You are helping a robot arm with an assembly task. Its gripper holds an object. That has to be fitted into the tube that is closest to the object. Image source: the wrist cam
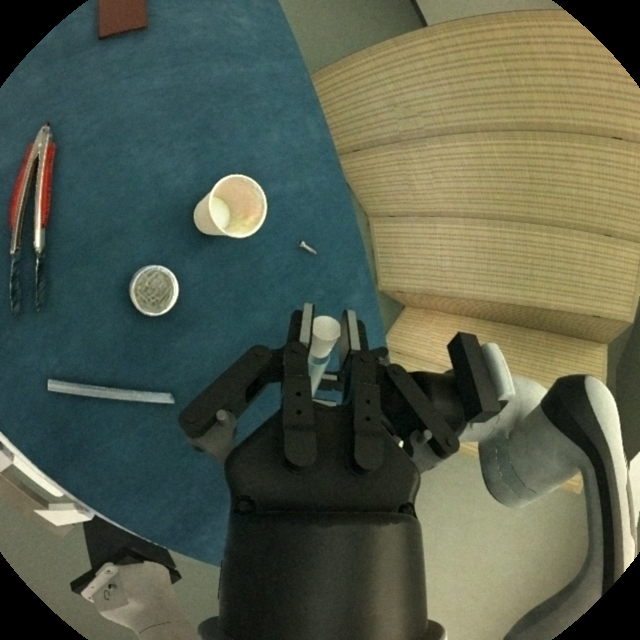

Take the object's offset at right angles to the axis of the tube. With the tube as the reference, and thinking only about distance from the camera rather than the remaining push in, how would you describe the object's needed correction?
Further from the camera
